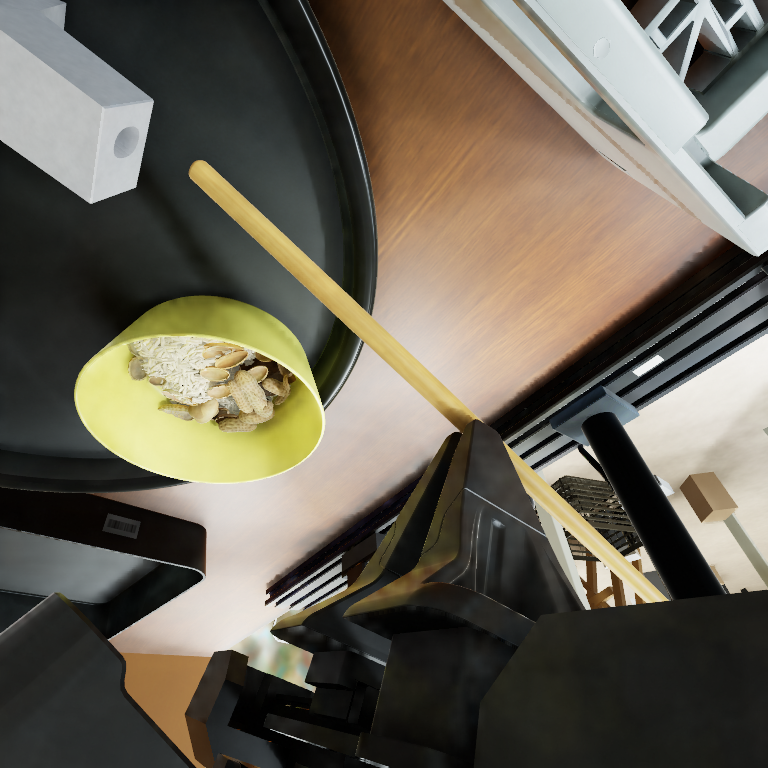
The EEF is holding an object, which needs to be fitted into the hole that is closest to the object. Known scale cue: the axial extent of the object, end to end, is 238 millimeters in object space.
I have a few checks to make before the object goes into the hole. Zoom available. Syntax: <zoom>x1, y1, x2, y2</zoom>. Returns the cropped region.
<zoom>70, 30, 300, 260</zoom>
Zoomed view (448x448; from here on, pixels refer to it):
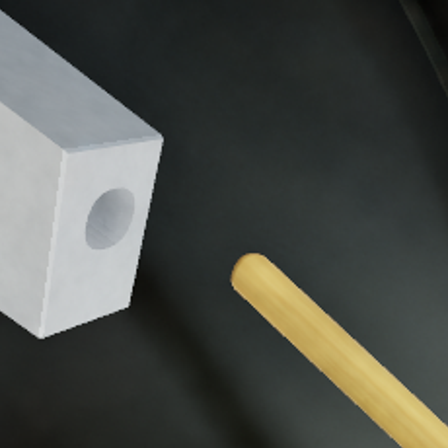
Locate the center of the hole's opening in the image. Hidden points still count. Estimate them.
(110, 219)
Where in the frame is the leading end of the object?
(244, 267)
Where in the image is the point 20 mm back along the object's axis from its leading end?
(336, 353)
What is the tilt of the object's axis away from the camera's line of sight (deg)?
60
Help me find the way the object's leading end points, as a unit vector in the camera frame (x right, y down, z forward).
[-0.73, -0.68, -0.06]
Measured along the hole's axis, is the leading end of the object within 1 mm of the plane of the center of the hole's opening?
no
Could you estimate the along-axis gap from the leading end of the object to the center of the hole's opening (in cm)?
2.0
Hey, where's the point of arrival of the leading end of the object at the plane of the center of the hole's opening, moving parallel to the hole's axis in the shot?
(135, 184)
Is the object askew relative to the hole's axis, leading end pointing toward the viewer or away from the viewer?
away
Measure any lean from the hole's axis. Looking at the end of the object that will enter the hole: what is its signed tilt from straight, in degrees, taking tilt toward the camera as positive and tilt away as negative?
-8°
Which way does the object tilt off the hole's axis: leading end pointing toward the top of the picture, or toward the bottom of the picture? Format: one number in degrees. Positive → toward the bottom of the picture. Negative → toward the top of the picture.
-6
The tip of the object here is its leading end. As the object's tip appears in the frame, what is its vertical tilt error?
Tip tilted up
